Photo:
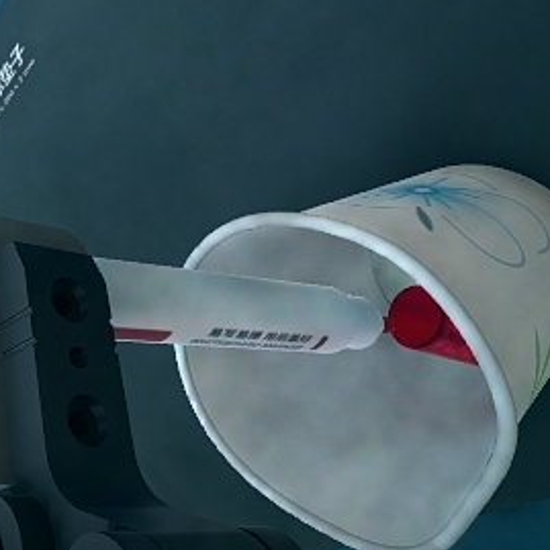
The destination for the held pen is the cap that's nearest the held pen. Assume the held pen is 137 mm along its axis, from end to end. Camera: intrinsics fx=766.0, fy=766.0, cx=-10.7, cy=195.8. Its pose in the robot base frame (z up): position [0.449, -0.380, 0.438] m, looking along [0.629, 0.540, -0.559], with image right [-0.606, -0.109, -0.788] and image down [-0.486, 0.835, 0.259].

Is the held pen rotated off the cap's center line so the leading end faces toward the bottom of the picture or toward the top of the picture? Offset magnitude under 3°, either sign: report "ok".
Up

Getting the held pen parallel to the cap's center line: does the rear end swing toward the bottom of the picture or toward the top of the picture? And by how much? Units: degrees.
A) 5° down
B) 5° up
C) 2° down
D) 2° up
B

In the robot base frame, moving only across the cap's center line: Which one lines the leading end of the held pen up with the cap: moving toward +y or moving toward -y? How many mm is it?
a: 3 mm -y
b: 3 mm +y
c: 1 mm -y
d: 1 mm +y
a

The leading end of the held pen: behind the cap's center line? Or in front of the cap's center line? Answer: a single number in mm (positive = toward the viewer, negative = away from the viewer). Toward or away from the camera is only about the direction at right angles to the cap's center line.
0

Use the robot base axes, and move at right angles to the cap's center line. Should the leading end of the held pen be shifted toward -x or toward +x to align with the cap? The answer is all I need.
+x

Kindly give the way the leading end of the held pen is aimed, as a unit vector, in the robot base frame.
[-0.25, 0.31, -0.92]

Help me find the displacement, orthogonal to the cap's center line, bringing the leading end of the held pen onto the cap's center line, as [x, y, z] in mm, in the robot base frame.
[1.1, -3.0, -1.6]

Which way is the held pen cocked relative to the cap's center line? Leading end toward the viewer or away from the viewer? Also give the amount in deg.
12° away
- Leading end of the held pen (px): [388, 325]
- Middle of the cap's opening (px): [415, 316]
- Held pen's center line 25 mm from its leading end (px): [324, 319]
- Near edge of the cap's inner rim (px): [440, 323]
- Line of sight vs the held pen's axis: 30°
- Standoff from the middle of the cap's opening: 7 mm
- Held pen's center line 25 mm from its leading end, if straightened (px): [307, 304]
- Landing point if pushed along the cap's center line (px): [410, 331]
